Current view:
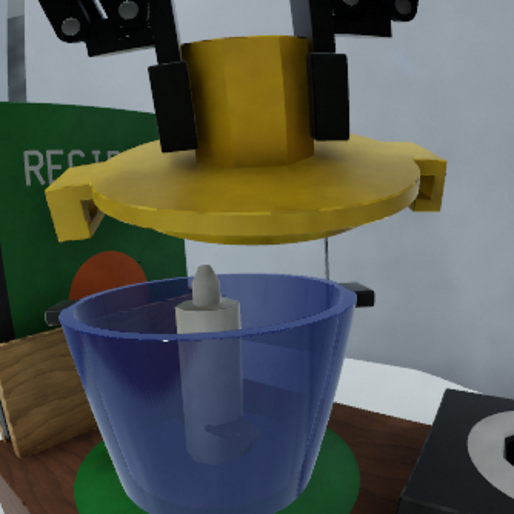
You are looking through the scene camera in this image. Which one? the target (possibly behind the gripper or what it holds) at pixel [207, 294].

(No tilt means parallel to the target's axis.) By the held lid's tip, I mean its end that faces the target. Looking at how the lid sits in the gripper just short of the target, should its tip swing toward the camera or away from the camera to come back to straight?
Its tip should swing 23° toward the camera.

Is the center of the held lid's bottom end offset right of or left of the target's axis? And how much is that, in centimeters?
Right, 1.25 cm

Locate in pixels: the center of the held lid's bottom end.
(256, 205)

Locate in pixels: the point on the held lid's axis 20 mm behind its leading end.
(250, 116)

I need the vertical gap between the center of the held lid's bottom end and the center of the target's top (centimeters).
1.95 cm

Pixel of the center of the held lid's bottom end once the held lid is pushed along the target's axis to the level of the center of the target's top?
(261, 291)
